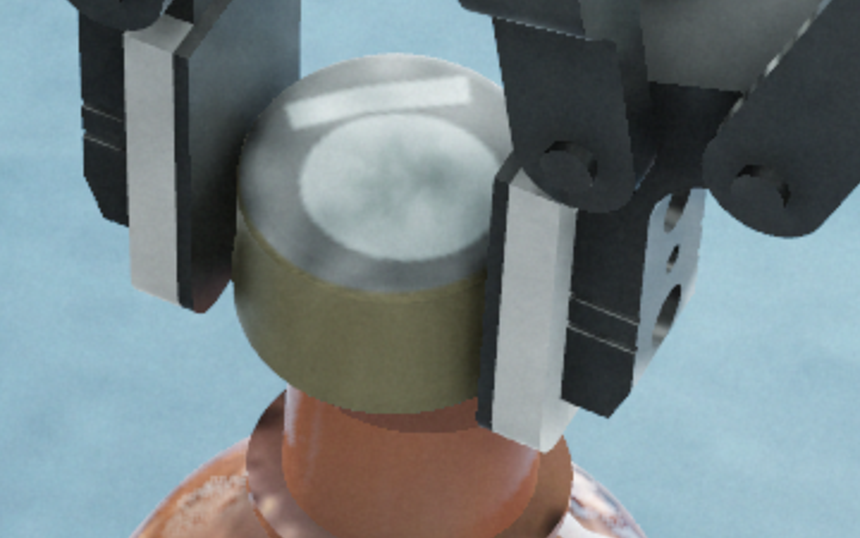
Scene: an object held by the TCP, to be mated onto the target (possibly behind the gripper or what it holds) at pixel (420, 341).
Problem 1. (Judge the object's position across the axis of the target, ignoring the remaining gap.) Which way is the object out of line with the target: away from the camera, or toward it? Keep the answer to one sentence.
It is out of line away from the camera.

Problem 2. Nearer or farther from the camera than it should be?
farther

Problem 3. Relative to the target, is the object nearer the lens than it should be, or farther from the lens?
Farther

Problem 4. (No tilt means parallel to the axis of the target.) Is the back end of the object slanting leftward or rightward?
It slants leftward.

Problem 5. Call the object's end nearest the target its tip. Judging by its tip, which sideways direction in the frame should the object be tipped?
Left

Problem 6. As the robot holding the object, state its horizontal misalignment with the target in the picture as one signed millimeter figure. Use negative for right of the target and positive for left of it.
+2.8 mm

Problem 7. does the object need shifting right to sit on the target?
yes

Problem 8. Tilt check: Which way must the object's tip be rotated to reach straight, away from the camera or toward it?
The tip must be rotated 9° toward the camera.
